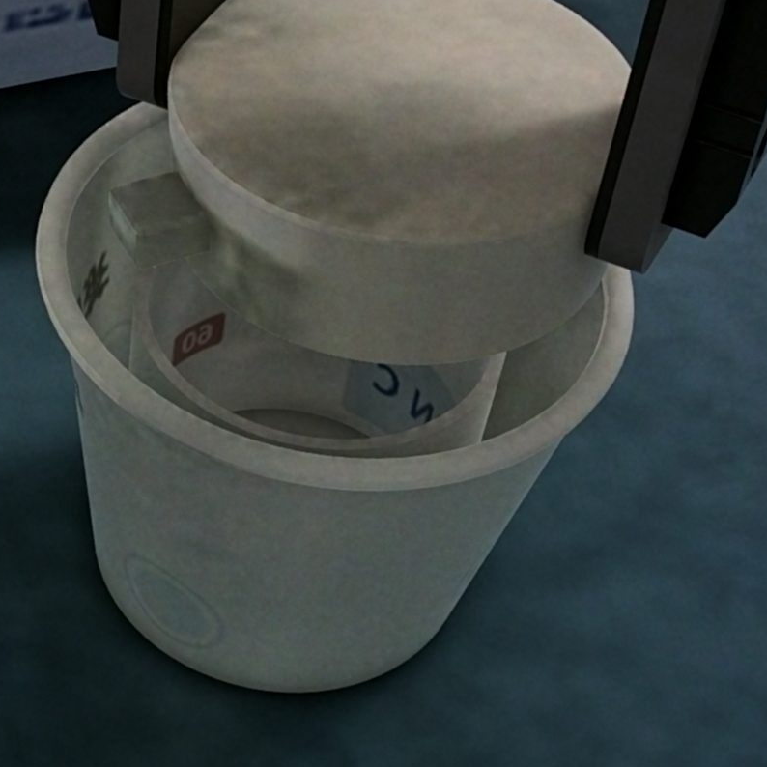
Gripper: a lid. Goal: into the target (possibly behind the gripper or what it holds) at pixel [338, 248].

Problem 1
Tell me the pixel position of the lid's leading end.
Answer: [391, 215]

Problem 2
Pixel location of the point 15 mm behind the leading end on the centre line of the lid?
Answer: [403, 113]

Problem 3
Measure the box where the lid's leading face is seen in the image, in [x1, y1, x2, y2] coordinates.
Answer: [172, 87, 610, 366]

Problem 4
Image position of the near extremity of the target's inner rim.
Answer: [296, 449]

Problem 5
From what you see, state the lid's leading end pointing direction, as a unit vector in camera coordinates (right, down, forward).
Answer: [-0.03, 0.70, 0.71]

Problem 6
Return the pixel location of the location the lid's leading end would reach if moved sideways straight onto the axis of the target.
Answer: [344, 219]

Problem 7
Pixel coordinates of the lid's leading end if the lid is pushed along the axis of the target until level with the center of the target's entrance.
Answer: [385, 244]

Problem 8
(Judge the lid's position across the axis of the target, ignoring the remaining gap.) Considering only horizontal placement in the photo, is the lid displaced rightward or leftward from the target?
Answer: It's displaced rightward.

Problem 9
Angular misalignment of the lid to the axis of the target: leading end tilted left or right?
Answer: right

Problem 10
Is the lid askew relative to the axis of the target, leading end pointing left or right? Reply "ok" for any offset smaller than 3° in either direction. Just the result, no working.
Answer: right

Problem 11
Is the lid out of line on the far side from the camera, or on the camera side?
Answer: On the far side from the camera, 2.4 mm.

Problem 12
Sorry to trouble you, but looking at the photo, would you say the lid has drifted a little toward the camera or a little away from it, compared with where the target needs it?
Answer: away

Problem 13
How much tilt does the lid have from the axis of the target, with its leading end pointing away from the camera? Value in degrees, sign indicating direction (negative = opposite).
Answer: -1
